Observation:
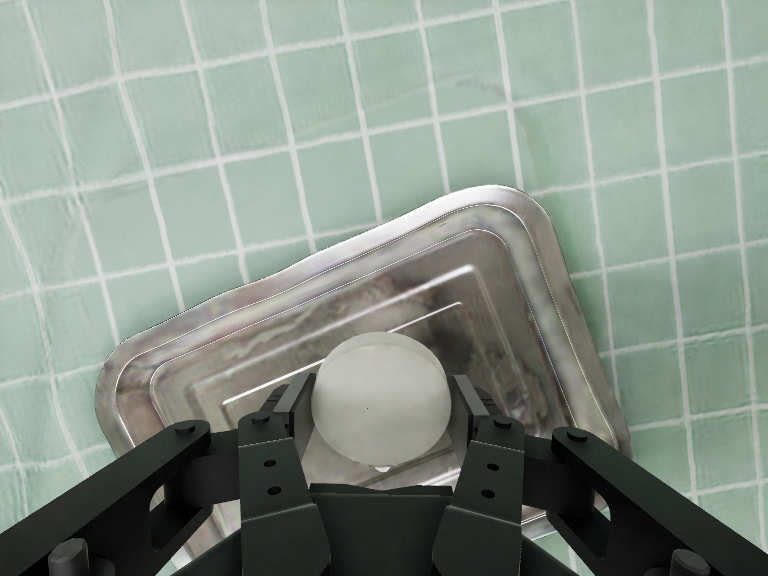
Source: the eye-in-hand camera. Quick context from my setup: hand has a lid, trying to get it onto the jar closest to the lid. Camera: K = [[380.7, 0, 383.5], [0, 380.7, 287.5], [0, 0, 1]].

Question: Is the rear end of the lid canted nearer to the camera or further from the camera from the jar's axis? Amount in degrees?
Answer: Further, 11 degrees
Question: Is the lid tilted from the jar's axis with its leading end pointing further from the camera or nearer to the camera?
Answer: Nearer
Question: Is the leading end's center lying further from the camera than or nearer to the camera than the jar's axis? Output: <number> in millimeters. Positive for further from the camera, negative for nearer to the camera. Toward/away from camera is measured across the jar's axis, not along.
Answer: -18
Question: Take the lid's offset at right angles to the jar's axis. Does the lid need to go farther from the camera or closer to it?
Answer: Farther from the camera, by 18 mm.
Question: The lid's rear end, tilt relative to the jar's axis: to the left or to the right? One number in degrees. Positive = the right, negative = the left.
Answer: -1
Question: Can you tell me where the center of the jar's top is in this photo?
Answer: (380, 419)
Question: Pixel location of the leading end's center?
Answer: (381, 391)
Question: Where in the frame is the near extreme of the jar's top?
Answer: (379, 369)
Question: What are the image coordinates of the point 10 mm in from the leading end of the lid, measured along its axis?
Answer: (381, 406)
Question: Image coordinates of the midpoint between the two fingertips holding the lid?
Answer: (381, 400)
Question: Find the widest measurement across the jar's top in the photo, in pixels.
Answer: 104 px
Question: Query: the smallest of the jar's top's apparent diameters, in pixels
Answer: 97 px
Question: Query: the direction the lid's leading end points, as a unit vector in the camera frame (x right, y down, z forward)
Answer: [0.00, -0.30, 0.95]
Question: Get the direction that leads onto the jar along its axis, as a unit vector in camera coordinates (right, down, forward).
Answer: [-0.02, -0.12, 0.99]
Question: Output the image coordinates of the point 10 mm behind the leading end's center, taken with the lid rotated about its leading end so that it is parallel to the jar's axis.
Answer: (381, 402)
